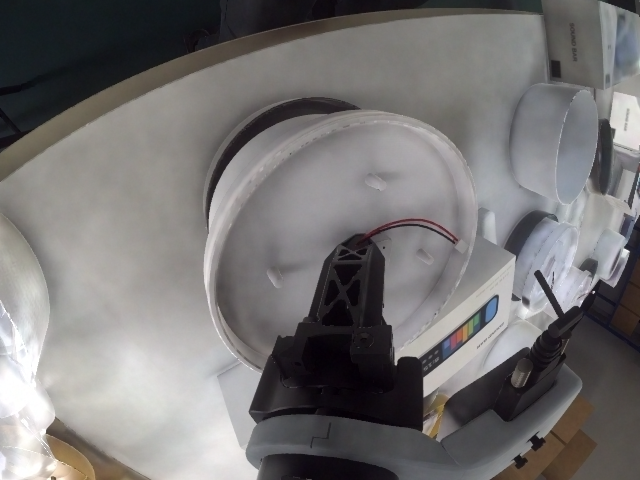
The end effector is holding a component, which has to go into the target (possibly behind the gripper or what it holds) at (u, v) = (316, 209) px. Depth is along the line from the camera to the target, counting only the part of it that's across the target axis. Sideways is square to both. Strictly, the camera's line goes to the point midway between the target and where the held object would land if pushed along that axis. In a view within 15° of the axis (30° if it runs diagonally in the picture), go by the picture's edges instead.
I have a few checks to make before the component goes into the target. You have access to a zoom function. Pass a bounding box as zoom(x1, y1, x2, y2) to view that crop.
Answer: zoom(120, 20, 480, 380)
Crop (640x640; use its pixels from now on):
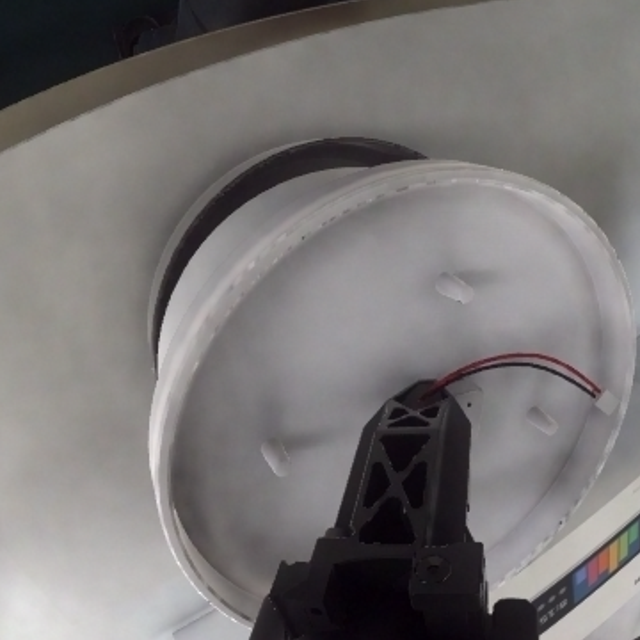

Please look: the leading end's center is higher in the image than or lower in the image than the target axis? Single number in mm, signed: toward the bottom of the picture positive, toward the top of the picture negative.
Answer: 7.4

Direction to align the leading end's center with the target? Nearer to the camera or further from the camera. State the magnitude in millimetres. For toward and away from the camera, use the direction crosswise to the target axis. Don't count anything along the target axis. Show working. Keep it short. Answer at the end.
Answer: Leading end at [346, 356], target at [349, 336]
Gap along the axis ≈ 22.6 mm
Pushed straight in, it lands at [325, 338]
Its miss has a component of 17.5 px nearer to the camera
Scale that way ≈ 1.93 px/mm
Offset = 17.5 / 1.93 = 9.1 mm
Answer: 9.1 mm further
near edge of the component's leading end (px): [201, 243]
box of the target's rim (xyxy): [157, 143, 499, 497]
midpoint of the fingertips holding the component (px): [432, 445]
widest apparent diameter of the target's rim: 373 px
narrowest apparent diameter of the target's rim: 322 px
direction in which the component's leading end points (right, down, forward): [-0.40, -0.44, 0.81]
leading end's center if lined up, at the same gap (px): [372, 353]
